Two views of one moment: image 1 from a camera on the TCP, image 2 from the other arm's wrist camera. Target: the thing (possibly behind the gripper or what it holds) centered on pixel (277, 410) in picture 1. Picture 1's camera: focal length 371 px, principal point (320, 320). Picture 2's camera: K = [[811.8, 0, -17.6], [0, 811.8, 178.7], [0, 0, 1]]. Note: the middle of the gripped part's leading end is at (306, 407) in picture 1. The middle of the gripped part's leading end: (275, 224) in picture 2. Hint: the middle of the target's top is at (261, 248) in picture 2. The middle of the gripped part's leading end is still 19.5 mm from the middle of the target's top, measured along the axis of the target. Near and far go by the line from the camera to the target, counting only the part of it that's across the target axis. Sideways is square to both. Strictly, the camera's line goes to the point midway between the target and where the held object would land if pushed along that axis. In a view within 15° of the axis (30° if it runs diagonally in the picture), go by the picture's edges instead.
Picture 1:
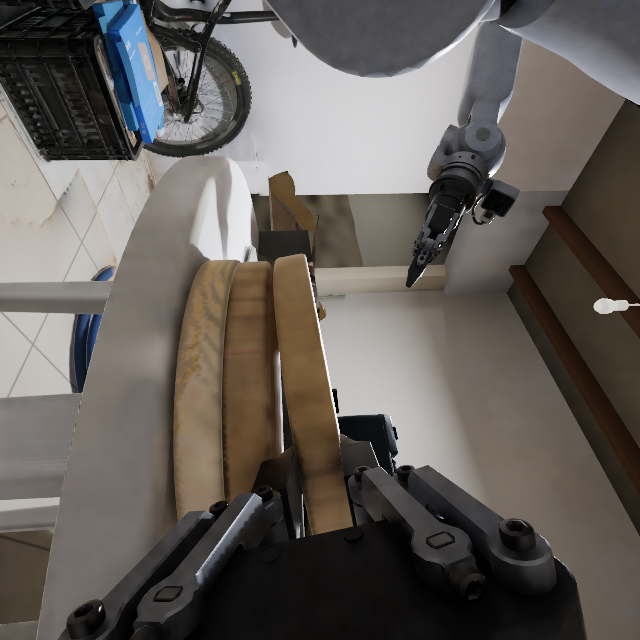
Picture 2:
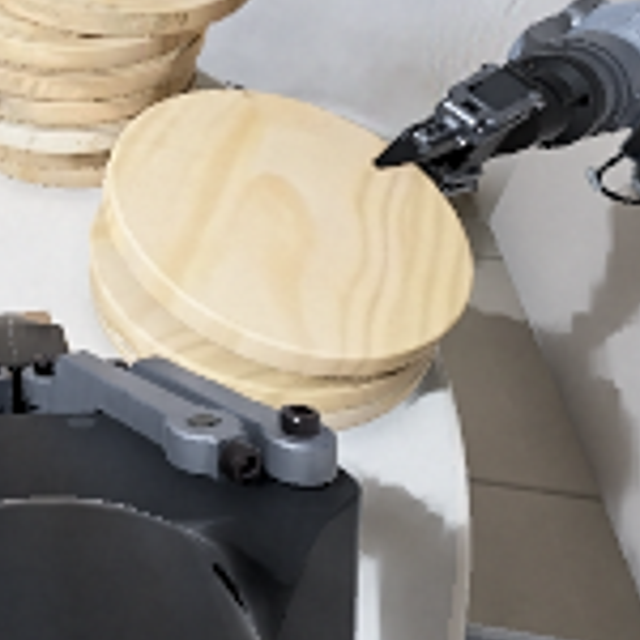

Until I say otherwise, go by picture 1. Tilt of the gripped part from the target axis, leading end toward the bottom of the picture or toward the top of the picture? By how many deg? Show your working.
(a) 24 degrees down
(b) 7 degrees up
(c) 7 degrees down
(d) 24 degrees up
Leading end at (306, 407)
10 mm back along its center line: (320, 404)
If it were straight, that would be at (320, 406)
The difference has a component of 1.8 px toward the top of the picture
At about 1.5 px/mm, that's 1.8 / 1.5 = 1.2 mm
Its tail end leans asin(1.2 / 10) = 7° that way, so its leading end points toward the bottom of the picture
So: c
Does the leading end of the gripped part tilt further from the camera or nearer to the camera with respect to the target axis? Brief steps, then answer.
If it were straight, the gripped part would be seen about 92° from end-on
It's seen about 86° from end-on
Its tail end leans 92 - 86 = 6° nearer to the camera, so its leading end points further from the camera
So: further
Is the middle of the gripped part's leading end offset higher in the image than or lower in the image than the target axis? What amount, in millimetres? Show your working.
Leading end at (306, 407), target at (277, 410)
Gap along the axis ≈ 19.5 mm
Pushed straight on, it lands at (277, 409)
Its miss has a component of 1.7 px toward the top of the picture
Scale that way ≈ 1.5 px/mm
Offset = 1.7 / 1.5 = 1.1 mm
So: 1.1 mm higher
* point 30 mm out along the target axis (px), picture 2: (270, 211)
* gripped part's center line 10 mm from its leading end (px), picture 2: (281, 213)
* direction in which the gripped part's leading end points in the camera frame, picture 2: [-0.11, 0.70, 0.70]
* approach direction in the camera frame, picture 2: [0.03, 0.77, 0.64]
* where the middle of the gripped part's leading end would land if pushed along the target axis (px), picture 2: (268, 248)
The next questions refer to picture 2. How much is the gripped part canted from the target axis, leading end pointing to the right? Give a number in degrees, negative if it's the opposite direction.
-9
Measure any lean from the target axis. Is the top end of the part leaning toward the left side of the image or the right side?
Right side
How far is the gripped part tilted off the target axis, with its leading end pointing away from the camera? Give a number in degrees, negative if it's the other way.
1
